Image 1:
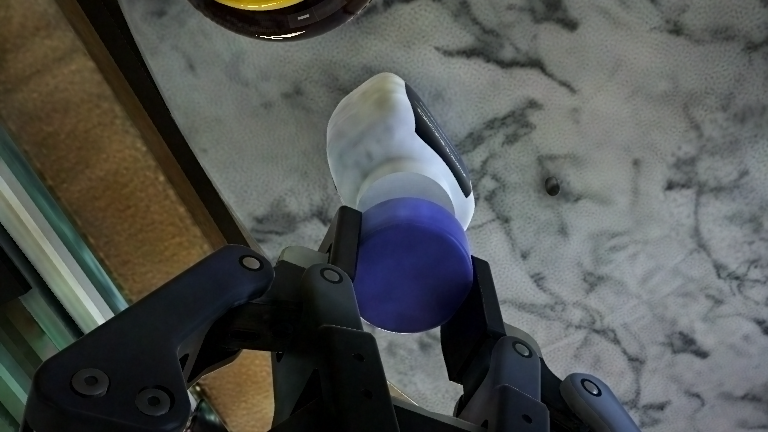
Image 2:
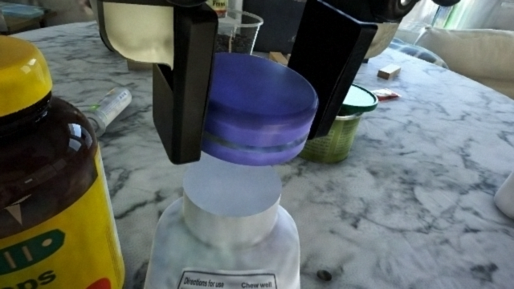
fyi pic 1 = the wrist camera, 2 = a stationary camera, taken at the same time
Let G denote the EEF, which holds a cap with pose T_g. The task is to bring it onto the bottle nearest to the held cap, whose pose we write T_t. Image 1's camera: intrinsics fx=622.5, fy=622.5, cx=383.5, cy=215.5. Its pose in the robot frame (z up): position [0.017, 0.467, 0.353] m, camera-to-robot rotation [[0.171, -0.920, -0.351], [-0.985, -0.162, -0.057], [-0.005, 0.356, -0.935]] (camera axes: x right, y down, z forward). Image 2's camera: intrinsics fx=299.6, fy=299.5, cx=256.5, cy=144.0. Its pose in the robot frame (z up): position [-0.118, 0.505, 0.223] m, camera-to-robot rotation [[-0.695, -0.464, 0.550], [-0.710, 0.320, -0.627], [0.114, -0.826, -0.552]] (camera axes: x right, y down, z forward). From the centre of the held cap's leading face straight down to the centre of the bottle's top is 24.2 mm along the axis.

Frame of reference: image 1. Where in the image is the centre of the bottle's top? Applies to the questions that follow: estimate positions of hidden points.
(405, 220)

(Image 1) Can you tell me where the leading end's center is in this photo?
(406, 254)

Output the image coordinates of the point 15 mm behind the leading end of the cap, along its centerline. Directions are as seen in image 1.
(407, 281)

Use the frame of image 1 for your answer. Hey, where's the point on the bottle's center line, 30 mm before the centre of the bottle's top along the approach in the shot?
(407, 257)

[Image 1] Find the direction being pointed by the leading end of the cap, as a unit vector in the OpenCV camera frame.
[0.01, -0.46, 0.89]

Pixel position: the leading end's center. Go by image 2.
(242, 123)

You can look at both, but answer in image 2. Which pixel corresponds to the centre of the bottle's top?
(233, 179)

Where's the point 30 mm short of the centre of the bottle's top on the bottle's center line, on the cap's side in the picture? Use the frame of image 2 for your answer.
(240, 104)

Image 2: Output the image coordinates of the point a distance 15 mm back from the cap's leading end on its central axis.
(252, 79)

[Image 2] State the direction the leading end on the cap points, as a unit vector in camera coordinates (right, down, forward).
[-0.20, 0.78, 0.60]

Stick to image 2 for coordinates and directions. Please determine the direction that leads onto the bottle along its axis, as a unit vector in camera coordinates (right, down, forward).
[-0.11, 0.83, 0.55]

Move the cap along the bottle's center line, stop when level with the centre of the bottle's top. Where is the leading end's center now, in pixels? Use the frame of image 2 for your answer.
(236, 182)

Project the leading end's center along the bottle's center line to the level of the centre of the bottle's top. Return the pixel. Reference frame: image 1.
(404, 225)

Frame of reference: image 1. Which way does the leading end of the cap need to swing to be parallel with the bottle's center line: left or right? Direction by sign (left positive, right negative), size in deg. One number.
0.5

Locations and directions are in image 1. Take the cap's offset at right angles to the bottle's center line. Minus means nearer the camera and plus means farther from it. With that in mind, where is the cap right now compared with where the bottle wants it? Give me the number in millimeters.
+1.8 mm

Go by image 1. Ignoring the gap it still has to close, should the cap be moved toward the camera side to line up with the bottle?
Yes

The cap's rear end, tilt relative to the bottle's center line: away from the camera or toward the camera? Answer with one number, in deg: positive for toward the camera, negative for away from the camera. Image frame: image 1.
-6.2

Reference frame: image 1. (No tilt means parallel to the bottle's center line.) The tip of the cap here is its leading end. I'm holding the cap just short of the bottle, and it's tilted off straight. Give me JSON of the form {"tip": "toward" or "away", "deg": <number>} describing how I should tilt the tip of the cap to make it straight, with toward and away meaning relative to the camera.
{"tip": "away", "deg": 6.2}

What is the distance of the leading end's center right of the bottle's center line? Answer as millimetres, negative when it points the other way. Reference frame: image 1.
-0.5
